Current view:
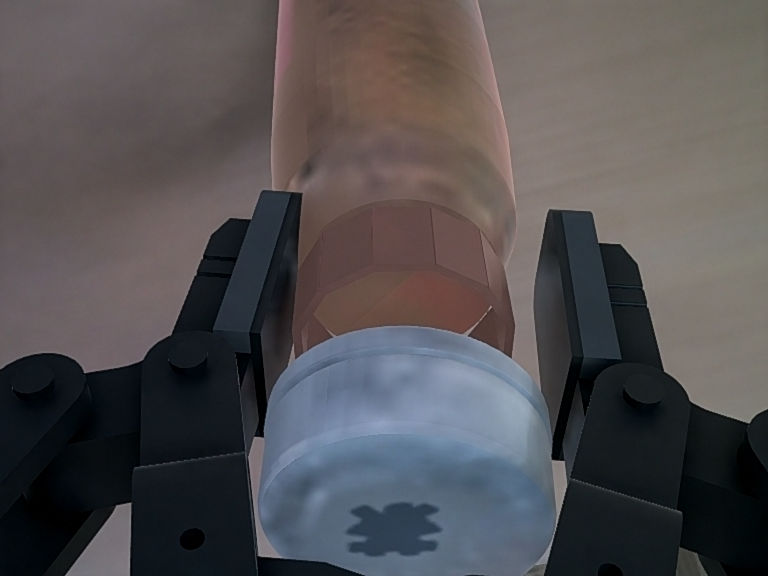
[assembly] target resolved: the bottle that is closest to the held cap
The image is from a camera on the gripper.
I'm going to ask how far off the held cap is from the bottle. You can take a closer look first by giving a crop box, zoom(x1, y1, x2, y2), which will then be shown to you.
zoom(170, 180, 550, 560)
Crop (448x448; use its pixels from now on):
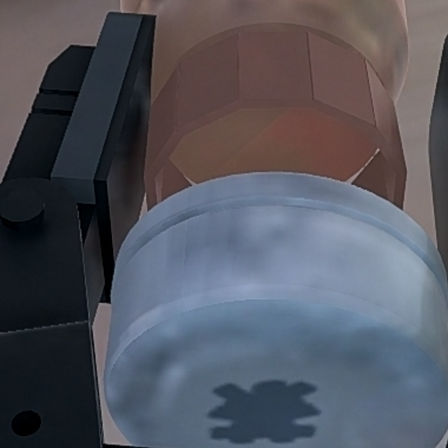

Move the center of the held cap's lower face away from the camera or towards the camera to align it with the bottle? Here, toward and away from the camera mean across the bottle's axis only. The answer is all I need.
towards

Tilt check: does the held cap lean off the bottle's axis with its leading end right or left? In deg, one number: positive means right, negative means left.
3.5

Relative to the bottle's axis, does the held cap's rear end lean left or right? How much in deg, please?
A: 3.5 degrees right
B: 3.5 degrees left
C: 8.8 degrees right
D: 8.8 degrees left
B

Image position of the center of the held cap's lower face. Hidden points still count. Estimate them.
[279, 290]

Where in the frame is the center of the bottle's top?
[275, 199]

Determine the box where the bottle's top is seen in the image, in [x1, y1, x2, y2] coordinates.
[142, 98, 406, 286]

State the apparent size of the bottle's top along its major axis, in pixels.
264

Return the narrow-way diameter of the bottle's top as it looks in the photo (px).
187

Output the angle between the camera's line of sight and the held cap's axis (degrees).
49.8

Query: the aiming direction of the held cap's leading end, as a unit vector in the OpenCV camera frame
[0.06, -0.65, 0.76]

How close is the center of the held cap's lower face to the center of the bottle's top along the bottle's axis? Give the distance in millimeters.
13.7 mm

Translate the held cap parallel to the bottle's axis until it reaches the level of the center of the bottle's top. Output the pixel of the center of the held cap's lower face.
[277, 211]
